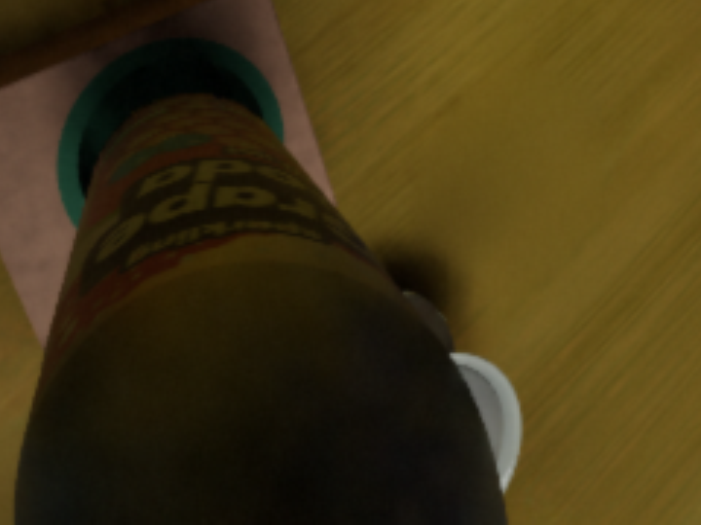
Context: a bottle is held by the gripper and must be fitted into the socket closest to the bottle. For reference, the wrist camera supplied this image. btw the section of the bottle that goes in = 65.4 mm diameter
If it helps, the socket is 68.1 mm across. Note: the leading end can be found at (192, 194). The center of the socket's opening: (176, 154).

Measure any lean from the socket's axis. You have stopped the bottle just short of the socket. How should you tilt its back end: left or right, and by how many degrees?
Right, 15°
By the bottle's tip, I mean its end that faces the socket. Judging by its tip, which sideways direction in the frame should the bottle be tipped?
Left
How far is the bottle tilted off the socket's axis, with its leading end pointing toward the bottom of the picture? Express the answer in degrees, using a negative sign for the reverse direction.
7
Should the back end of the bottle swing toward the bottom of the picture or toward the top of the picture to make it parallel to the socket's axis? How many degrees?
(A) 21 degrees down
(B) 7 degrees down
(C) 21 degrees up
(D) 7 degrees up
B
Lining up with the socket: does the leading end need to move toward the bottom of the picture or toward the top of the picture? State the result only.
up
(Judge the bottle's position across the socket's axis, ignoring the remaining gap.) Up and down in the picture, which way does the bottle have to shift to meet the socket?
Up
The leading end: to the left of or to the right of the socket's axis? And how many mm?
left, 1.0 mm
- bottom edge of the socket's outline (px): (176, 248)
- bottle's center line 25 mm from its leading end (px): (198, 221)
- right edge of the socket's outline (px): (266, 142)
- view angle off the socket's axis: 27 degrees
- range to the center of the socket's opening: 26.1 cm
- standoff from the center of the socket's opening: 19.9 mm
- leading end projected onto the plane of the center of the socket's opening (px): (173, 171)
